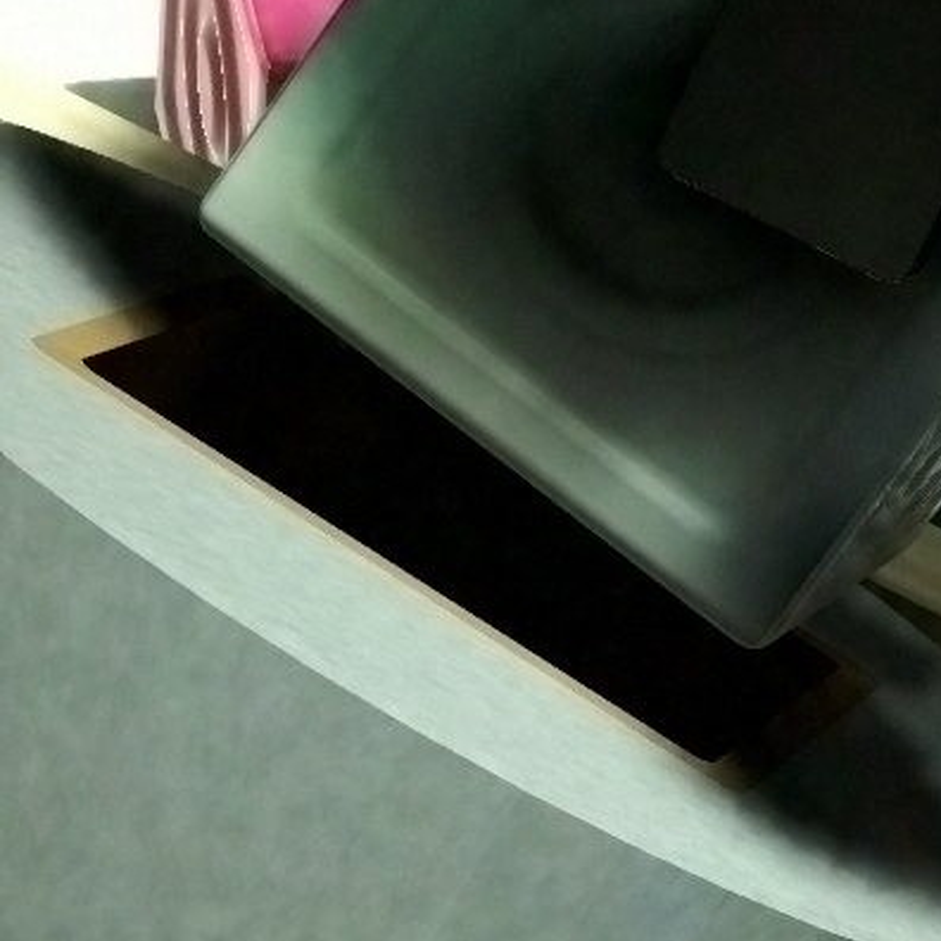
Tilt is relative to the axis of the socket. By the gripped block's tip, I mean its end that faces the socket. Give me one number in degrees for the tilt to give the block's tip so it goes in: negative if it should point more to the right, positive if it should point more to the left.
-5°
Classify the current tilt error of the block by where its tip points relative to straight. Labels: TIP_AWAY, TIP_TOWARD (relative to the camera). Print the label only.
TIP_AWAY
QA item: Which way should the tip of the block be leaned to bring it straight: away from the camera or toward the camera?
The tip should be leaned 3° toward the camera.
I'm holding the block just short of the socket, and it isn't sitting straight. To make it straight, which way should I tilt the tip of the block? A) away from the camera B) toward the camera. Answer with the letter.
B
